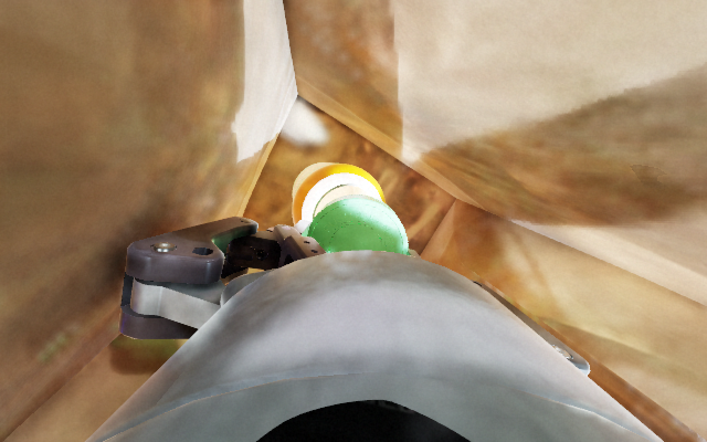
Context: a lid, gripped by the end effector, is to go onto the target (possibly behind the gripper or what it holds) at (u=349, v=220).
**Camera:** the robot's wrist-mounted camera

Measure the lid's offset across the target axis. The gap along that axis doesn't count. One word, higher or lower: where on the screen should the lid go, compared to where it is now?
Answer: higher

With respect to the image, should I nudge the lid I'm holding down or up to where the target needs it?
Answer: up

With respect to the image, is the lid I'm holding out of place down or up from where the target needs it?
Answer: down

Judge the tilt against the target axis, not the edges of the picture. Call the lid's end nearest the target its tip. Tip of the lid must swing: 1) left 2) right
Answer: 1

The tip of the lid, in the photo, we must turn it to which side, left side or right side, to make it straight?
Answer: left
